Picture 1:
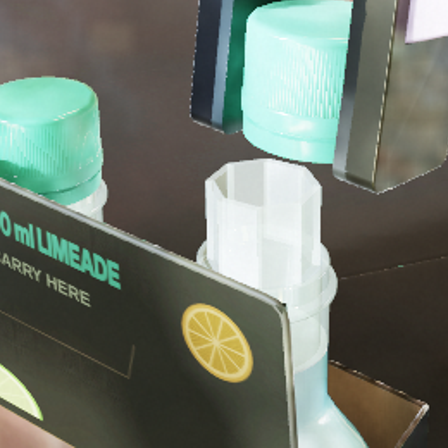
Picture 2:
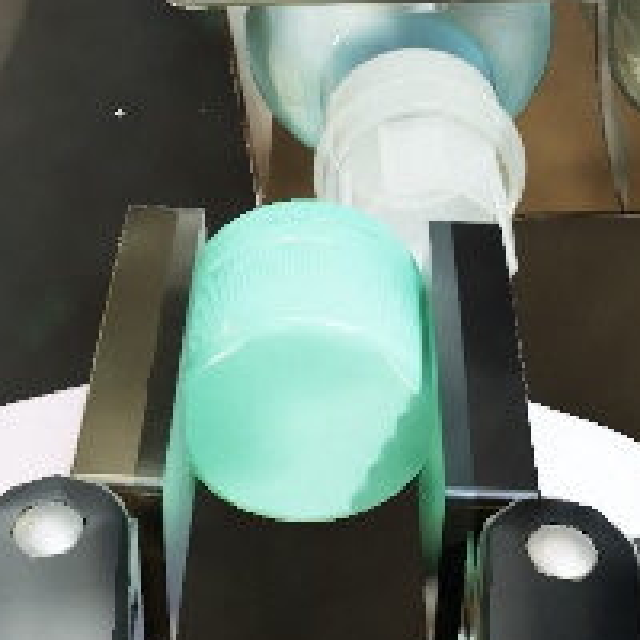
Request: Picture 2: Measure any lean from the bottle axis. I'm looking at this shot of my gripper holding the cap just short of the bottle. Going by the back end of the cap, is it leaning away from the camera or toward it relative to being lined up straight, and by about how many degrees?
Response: Away from the camera, 4°

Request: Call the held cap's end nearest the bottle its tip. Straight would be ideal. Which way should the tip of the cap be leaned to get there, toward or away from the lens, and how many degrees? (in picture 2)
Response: Away from the lens, 4°

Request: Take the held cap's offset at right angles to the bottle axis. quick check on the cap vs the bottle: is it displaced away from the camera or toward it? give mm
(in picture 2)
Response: toward the camera, 4 mm

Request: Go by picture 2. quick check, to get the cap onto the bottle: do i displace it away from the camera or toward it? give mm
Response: away from the camera, 4 mm

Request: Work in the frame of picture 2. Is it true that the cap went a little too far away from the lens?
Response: No

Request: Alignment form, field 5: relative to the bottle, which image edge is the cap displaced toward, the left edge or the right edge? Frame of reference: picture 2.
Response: Left edge

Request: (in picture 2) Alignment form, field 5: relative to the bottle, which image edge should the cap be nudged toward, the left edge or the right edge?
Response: Right edge

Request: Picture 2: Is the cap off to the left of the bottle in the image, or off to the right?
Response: It's off to the left.
